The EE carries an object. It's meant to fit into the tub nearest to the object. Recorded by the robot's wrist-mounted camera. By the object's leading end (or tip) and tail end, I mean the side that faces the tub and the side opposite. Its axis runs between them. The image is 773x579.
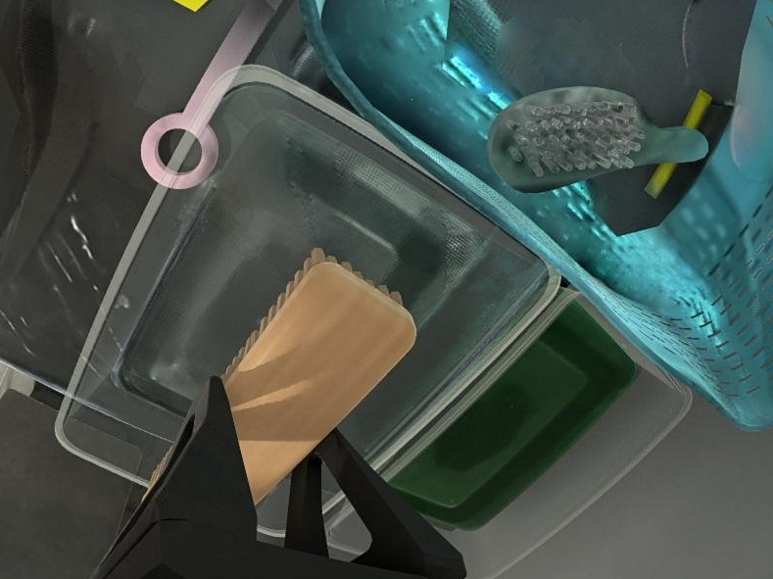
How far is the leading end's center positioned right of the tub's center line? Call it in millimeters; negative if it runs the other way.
-4.6
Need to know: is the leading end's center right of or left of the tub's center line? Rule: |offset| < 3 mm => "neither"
left
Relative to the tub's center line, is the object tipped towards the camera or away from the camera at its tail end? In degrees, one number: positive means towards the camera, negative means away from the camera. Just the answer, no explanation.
1
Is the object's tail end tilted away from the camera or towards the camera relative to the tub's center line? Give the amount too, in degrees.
towards, 1°
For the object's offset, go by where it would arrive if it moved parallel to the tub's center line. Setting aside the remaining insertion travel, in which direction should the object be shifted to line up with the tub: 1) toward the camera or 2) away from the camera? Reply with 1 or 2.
1
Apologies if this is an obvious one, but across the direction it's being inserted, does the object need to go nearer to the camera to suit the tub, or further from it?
nearer
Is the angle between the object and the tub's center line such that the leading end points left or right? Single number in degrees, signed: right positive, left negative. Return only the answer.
1
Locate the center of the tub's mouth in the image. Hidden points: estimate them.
[271, 374]
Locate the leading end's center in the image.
[255, 400]
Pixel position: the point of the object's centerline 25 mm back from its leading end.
[248, 447]
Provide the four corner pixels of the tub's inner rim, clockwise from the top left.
[247, 46], [564, 280], [285, 540], [54, 440]
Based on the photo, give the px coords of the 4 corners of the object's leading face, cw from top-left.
[320, 239], [402, 294], [215, 502], [152, 472]
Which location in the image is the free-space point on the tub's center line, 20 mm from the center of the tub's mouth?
[267, 411]
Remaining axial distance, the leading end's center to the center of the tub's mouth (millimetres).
2.6 mm
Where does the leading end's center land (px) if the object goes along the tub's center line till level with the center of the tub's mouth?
[256, 395]
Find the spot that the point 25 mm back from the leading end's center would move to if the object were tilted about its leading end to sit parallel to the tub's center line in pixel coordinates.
[249, 448]
